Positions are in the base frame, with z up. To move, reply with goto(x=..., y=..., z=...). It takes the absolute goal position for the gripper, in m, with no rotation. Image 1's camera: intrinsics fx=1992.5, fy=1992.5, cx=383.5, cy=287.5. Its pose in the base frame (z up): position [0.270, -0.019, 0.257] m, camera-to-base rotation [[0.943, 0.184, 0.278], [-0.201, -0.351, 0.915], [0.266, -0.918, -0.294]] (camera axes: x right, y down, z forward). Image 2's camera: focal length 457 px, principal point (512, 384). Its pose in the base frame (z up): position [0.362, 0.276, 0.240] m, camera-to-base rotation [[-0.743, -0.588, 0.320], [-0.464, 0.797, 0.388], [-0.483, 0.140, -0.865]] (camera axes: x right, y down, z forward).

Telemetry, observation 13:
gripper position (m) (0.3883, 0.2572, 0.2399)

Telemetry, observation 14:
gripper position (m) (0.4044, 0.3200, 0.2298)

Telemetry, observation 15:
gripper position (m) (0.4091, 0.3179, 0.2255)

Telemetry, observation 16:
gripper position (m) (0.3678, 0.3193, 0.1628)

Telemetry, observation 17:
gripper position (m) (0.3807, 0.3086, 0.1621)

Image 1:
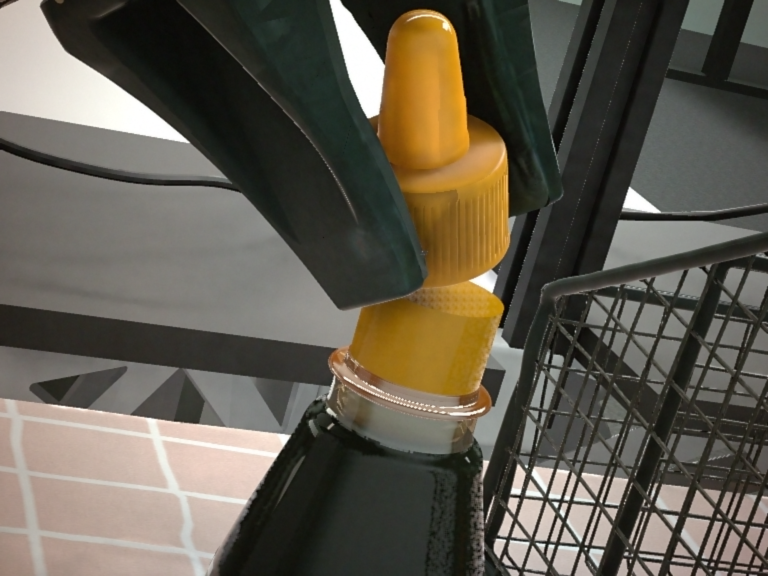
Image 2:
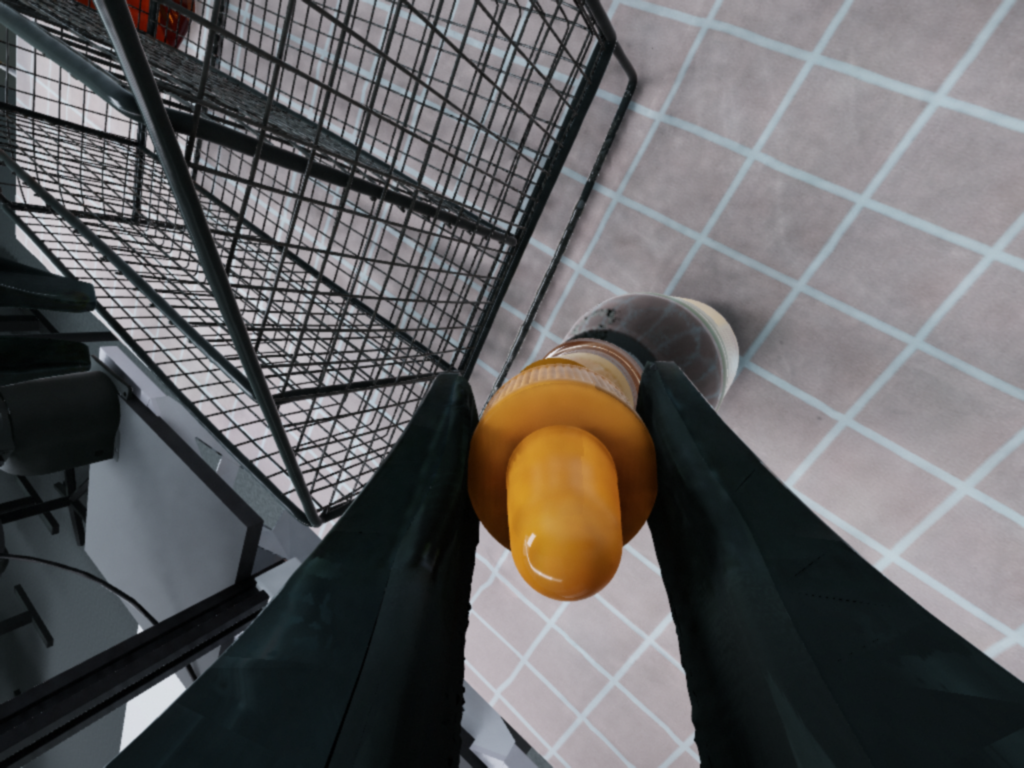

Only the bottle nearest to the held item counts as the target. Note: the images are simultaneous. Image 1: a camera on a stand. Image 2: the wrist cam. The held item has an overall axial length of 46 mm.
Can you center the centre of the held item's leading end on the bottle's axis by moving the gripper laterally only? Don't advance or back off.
goto(x=0.3860, y=0.3080, z=0.1621)
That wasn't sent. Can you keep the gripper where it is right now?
goto(x=0.3807, y=0.3086, z=0.1621)
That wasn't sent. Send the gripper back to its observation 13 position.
goto(x=0.3883, y=0.2572, z=0.2399)
